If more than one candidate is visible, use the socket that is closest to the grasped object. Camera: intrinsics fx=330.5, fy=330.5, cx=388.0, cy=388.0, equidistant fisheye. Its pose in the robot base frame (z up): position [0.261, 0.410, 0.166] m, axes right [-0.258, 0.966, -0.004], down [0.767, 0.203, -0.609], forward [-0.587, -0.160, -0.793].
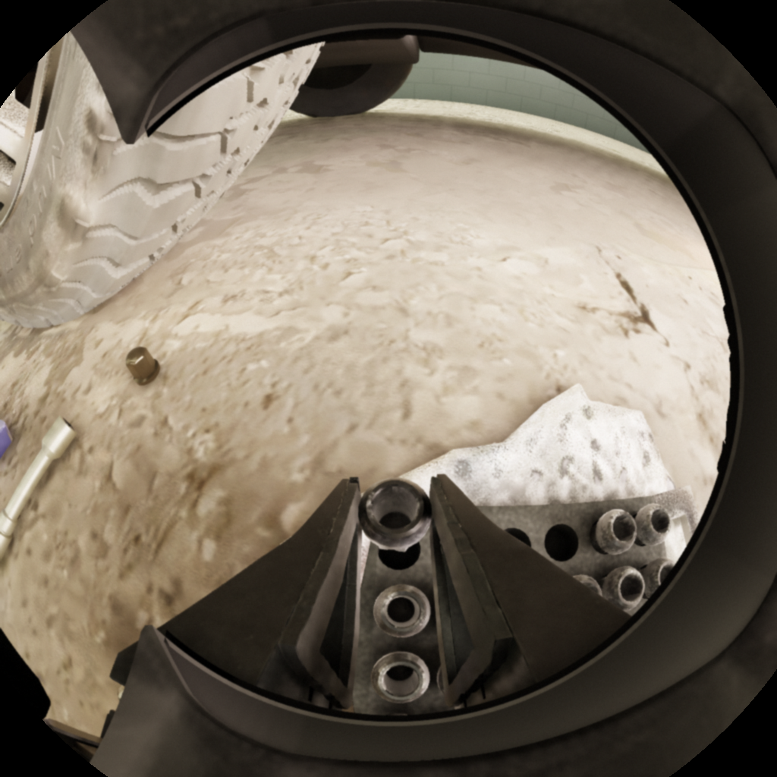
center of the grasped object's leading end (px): (395, 530)
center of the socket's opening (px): (398, 549)
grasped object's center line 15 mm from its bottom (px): (395, 519)
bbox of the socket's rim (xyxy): [377, 529, 420, 569]
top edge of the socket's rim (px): (398, 529)
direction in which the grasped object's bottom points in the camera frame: [0.02, 0.62, 0.78]
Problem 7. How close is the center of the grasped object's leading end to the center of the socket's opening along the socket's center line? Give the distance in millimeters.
Unclear from nearly end-on: probably 22 to 38 mm. A look from the side would help.
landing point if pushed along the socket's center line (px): (394, 544)
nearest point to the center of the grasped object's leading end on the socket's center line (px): (400, 536)
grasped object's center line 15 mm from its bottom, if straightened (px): (395, 519)
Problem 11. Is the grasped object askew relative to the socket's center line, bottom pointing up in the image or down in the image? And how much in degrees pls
1 degree down
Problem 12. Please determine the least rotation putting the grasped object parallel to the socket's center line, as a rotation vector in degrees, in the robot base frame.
[-1, 1, 0]
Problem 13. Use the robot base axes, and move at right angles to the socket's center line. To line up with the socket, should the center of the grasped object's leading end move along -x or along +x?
+x
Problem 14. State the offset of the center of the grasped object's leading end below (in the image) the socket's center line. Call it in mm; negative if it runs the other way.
-2
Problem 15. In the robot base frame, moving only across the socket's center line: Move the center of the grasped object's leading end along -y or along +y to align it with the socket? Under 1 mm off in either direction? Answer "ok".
+y
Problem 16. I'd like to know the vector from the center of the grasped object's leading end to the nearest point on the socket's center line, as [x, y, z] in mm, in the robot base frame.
[1.7, 2.6, 0.0]
